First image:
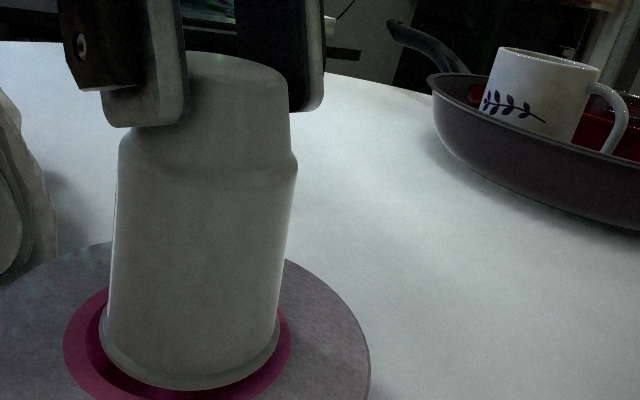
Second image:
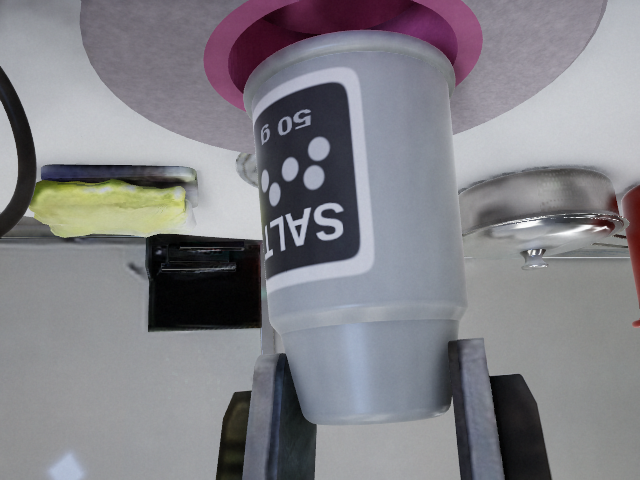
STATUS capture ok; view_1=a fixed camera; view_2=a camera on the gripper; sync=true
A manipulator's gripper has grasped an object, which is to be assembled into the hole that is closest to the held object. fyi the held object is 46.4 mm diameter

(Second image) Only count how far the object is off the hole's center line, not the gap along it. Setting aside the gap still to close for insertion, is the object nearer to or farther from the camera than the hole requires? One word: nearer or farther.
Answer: farther
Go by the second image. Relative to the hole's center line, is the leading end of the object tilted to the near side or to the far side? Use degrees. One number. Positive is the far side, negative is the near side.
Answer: 0
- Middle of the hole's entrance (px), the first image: (184, 329)
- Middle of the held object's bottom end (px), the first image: (193, 327)
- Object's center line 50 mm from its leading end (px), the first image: (212, 155)
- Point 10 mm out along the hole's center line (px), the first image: (186, 300)
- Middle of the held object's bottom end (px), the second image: (347, 87)
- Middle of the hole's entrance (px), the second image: (342, 68)
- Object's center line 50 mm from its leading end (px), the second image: (367, 311)
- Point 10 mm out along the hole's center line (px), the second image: (345, 109)
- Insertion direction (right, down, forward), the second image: [-0.06, -0.97, 0.24]
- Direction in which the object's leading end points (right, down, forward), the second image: [-0.07, -0.97, 0.24]
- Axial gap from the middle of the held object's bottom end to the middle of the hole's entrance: 3 mm
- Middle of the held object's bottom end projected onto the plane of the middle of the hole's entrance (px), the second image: (346, 75)
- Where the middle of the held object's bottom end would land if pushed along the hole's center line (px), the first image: (192, 336)
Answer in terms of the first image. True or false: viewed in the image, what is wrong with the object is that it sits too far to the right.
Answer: True
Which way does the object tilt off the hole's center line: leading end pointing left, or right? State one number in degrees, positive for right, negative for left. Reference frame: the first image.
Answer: -1
